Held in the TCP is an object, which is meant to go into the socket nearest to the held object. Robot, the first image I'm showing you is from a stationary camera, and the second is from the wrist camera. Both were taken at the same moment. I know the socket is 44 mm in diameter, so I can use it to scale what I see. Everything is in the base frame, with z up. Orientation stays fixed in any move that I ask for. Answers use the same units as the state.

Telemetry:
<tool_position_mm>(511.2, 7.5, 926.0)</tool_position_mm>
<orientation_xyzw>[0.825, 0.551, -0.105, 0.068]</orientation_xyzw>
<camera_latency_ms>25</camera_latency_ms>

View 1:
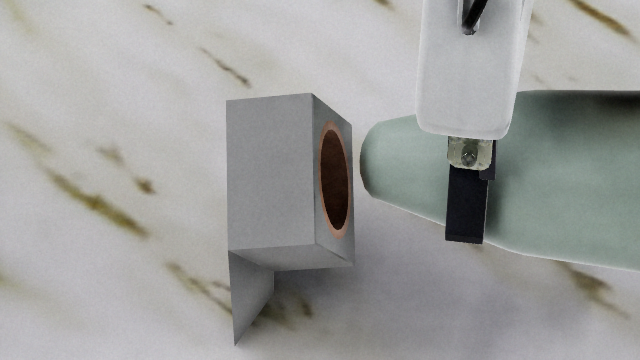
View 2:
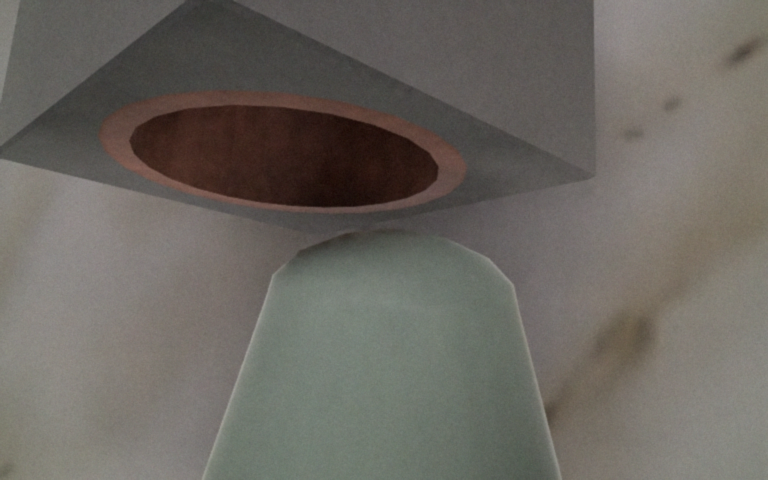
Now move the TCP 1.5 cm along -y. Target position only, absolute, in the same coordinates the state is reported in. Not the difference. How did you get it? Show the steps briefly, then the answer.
Now at (511.2, 7.5, 926.0)
Move by (0.0, -15.0, 0.0)
x: 511.2 + 0.0 = 511.2
y: 7.5 - 15.0 = -7.5
z: 926.0 + 0.0 = 926.0
=> (511.2, -7.5, 926.0)
